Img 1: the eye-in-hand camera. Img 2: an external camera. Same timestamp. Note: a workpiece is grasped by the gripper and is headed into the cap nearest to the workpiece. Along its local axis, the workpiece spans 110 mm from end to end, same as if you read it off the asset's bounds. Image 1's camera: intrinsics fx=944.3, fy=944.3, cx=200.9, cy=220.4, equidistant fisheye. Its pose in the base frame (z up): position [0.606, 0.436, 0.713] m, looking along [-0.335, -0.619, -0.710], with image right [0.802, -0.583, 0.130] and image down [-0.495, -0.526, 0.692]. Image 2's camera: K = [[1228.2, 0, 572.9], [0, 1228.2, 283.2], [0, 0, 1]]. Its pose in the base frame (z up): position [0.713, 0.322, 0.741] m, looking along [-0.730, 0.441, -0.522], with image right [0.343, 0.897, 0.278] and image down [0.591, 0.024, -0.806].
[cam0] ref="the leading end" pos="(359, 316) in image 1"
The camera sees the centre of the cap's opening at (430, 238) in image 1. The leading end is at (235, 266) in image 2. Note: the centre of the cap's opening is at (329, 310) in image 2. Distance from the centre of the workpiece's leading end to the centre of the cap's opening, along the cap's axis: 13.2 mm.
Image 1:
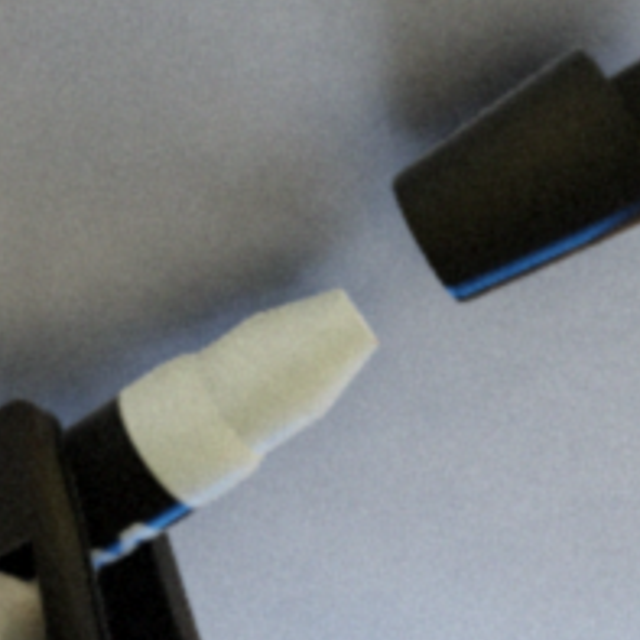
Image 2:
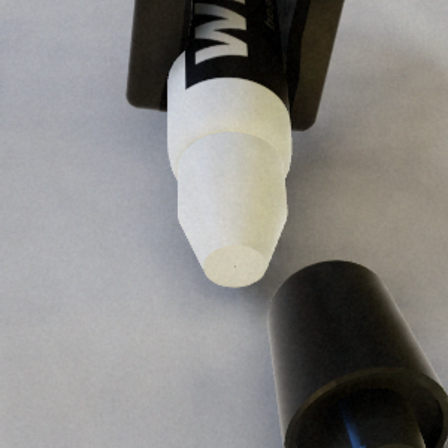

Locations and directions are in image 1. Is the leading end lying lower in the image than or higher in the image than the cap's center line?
Lower
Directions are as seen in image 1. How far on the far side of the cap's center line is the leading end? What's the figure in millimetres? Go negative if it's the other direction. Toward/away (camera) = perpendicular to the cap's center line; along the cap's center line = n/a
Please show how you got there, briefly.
Image 1: leading end at (359, 316), cap at (430, 238)
Image 2: leading end at (235, 266), cap at (329, 310)
Let g be the gap along the axis, d the offset away from image 1's camera, and s the offset downward in image 1
s ≈ 3.8 mm
In image 1 it looks 11.7 mm out along the axis: 0.99 g - 0.15 d = 11.7
In image 2 it looks -9.6 mm across the axis (right is positive): -0.96 d - 0.26 s = -9.6
Solving: g = 13.2 mm, d = 9.0 mm
Final answer: +9.0
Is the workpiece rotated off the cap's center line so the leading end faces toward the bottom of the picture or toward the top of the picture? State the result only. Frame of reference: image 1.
Up
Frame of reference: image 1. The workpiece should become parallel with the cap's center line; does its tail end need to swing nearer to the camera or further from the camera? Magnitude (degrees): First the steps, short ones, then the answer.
Leading end at (359, 316)
30 mm back along its center line: (153, 454)
If it were straight, that would be at (156, 421)
The difference has a component of 23.3 px nearer to the camera
At about 3.88 px/mm, that's 23.3 / 3.88 = 6.0 mm
Its tail end leans asin(6.0 / 30) = 12° that way, so its leading end points further from the camera
Final answer: Further, 12°
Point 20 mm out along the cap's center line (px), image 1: (272, 325)
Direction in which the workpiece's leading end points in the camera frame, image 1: [0.81, -0.57, -0.13]
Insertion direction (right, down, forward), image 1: [0.80, -0.48, -0.35]
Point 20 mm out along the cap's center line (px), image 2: (299, 223)
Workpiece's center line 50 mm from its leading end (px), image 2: (227, 36)
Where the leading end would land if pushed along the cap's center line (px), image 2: (250, 327)
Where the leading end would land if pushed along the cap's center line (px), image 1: (457, 263)
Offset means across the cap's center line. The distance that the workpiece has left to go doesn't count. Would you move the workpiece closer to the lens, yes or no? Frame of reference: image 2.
No
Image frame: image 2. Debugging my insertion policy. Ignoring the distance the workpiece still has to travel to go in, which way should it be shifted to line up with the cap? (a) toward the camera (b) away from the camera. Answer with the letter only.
b
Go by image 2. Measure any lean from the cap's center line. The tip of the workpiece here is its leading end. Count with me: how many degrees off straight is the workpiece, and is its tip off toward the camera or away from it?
10 degrees, away from the camera.
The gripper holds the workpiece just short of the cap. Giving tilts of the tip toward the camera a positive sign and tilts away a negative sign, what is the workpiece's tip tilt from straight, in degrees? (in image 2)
-10°
